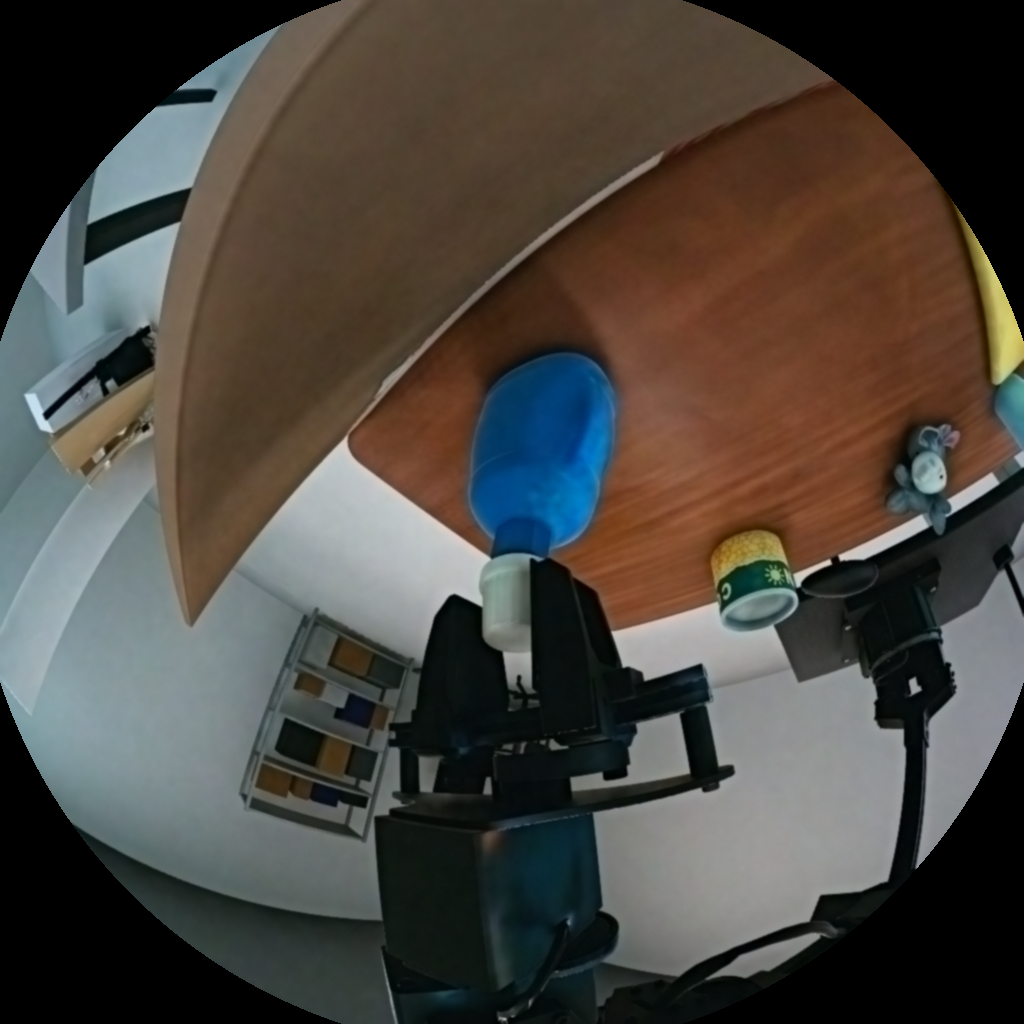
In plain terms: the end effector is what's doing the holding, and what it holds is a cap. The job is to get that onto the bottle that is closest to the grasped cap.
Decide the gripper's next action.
Tilt the cap's back end 7° left and 6° farther from the camera, pivoting on its leading end. Then push it straight on.

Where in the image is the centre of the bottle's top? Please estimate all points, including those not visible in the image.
(519, 565)

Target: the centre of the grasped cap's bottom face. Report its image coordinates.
(518, 576)

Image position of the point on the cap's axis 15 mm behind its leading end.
(517, 615)

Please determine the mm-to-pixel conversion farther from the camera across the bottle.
1.6

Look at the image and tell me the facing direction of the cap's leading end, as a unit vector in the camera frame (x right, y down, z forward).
[0.03, -0.68, 0.73]

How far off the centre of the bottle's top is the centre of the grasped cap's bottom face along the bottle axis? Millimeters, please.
4 mm

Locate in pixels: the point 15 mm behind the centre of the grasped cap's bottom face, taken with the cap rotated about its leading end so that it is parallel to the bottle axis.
(511, 616)

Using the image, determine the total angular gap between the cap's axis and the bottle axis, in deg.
9
